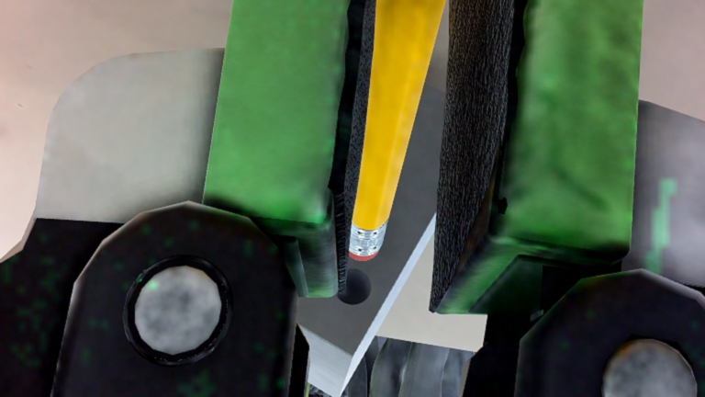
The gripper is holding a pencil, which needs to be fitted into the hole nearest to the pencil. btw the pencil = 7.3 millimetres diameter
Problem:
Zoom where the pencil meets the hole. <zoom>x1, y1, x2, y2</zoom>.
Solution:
<zoom>240, 180, 420, 360</zoom>
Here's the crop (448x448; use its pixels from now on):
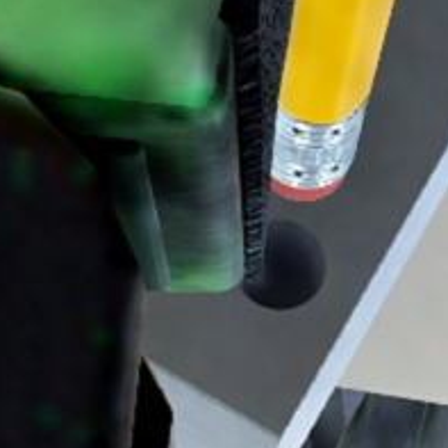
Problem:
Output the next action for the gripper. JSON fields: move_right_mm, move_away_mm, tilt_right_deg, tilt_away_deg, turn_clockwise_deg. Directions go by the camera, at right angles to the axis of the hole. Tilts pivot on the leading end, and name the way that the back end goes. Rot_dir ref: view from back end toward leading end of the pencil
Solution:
{"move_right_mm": 0.1, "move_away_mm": 2.0, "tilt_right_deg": 1, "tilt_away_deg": 0, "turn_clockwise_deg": 0}
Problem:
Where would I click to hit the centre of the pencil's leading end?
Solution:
(302, 163)
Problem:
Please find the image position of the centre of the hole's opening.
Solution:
(279, 264)
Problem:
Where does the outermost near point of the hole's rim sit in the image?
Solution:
(268, 308)
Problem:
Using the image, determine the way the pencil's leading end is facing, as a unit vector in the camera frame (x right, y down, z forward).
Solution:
[-0.06, 0.41, 0.91]
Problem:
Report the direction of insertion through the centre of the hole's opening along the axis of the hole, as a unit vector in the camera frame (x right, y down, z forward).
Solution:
[-0.08, 0.41, 0.91]
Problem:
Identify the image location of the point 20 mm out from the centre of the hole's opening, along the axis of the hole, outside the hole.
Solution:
(298, 188)
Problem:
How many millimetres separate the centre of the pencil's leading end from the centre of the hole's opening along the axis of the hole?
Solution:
31 mm
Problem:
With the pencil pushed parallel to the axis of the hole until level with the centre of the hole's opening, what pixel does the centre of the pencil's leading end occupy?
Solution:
(272, 285)
